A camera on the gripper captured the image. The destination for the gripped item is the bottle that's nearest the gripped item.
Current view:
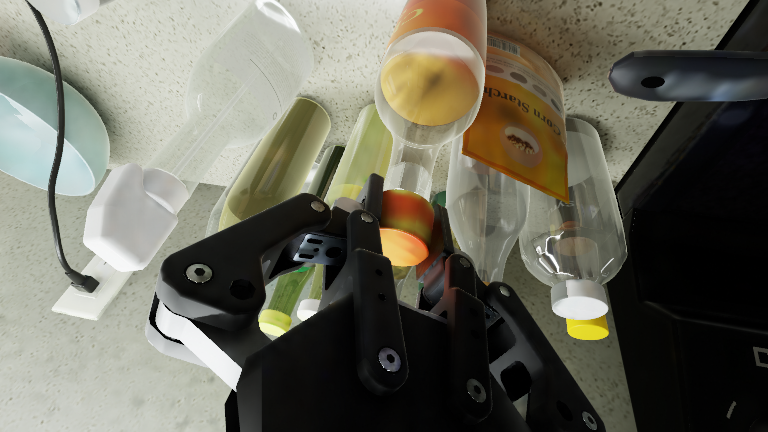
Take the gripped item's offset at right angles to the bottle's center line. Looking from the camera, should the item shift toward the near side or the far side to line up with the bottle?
Far side

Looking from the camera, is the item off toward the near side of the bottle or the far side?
Near side

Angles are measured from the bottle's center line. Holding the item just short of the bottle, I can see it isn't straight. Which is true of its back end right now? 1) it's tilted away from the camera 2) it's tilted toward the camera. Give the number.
1

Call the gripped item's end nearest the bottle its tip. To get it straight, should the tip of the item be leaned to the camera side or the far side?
Lean it 2° to the far side.

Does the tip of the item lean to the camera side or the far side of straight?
It leans to the camera side, by 2°.
